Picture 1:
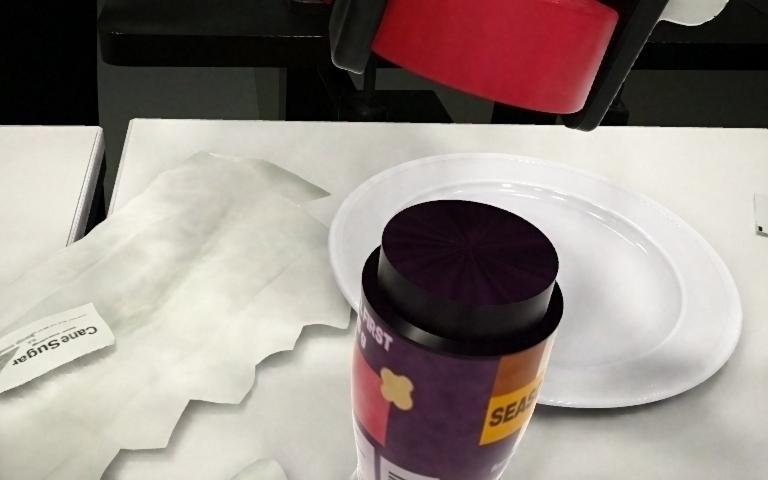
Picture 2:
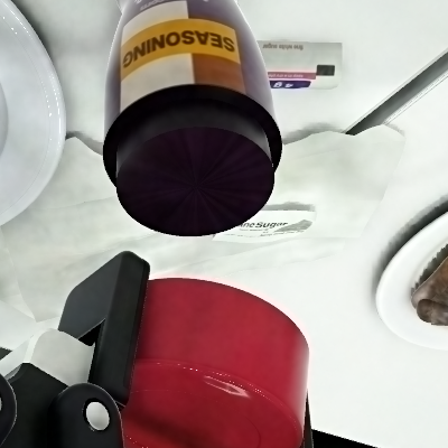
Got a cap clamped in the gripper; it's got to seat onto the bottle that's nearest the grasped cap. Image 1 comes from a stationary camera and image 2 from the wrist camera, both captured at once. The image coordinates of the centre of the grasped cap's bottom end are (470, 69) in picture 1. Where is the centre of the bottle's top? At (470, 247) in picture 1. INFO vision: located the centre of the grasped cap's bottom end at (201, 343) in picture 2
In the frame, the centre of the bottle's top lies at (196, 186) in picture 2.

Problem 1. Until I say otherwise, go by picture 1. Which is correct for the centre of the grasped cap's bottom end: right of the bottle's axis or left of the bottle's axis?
left
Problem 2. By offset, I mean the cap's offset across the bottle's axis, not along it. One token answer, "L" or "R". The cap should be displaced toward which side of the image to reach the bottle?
R
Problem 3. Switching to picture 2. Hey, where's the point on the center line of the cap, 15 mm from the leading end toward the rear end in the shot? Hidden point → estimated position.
(189, 403)
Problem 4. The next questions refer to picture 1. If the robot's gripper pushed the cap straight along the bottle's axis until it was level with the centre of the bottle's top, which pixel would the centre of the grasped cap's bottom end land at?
(442, 228)
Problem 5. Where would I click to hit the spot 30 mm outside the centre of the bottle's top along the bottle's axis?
(493, 134)
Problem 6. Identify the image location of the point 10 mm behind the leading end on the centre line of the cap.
(486, 22)
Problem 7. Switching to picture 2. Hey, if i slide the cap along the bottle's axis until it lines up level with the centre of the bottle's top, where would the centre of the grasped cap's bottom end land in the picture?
(191, 209)
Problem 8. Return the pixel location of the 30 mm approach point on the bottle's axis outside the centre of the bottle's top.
(204, 280)
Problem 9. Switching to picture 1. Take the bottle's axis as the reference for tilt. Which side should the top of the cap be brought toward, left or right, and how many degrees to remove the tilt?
Left, 9°
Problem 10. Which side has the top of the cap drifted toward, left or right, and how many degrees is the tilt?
Right, 9°
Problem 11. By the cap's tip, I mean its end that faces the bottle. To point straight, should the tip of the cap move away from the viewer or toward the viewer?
away
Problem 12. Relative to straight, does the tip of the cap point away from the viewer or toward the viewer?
toward
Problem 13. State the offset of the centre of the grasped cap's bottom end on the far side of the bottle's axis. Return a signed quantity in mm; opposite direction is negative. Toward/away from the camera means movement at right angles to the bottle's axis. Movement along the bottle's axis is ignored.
5.9
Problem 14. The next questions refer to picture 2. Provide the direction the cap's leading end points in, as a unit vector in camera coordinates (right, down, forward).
[0.17, -0.70, 0.70]
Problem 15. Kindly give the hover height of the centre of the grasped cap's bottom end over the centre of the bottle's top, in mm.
41.2
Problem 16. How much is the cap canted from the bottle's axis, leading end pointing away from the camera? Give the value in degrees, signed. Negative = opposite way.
3
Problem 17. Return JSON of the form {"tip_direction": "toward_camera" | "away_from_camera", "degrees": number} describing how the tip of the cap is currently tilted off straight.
{"tip_direction": "away_from_camera", "degrees": 3}
